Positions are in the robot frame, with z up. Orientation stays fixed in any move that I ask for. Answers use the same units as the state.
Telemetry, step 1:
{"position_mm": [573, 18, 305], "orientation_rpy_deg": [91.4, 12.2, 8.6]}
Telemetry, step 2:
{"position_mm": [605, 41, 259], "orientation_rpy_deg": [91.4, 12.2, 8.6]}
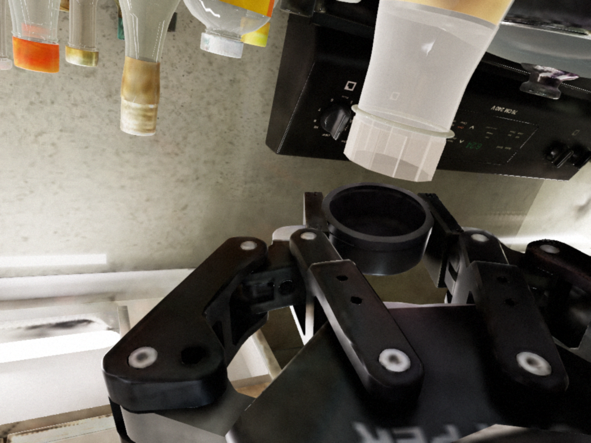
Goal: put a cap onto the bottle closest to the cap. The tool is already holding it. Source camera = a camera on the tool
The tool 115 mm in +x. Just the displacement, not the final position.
[115, 0, 0]

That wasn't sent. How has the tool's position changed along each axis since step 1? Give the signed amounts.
[32, 23, -46]

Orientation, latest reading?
[91.4, 12.2, 8.6]
